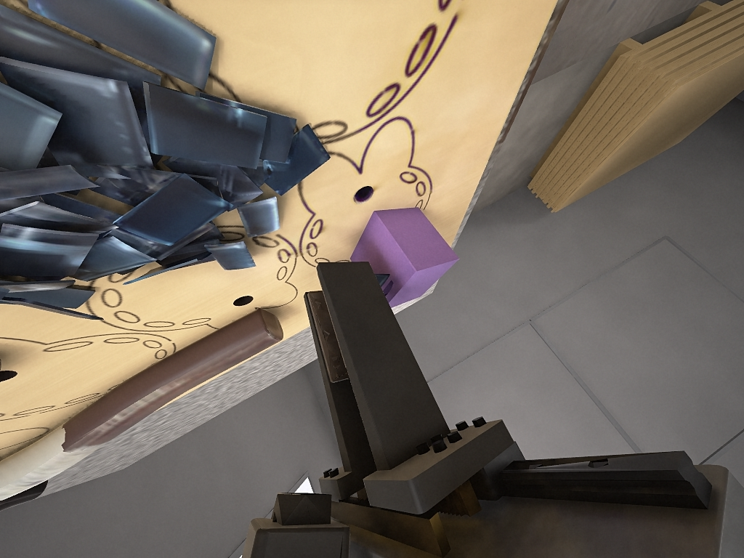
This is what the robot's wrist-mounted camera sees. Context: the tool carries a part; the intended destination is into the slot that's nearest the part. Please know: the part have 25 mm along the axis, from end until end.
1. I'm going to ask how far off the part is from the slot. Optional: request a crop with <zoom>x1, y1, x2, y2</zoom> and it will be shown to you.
<zoom>320, 250, 420, 350</zoom>
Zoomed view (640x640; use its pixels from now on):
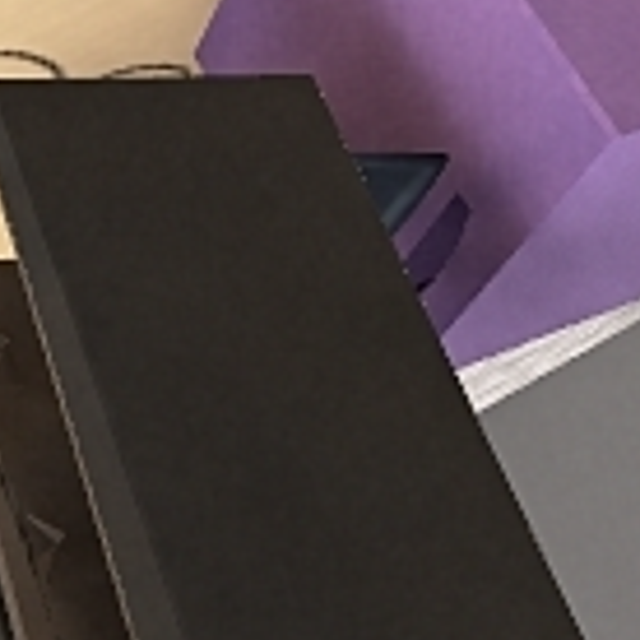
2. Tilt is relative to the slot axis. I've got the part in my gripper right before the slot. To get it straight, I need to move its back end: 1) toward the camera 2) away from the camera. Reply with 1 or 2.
1
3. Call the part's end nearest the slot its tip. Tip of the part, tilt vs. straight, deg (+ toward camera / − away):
4°
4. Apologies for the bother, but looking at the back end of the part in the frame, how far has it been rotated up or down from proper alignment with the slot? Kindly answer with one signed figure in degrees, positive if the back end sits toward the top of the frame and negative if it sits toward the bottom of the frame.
+14°
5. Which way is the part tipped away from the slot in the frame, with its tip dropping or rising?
dropping
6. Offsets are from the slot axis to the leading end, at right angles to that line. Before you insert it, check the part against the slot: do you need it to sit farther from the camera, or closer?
Farther
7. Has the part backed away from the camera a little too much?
No
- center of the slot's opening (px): (424, 263)
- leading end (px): (408, 210)
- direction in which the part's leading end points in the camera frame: [0.87, 0.00, 0.49]
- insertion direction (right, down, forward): [0.79, -0.22, 0.57]
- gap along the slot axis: 1.2 mm
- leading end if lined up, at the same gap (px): (414, 266)
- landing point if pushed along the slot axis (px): (419, 206)
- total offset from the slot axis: 5.2 mm
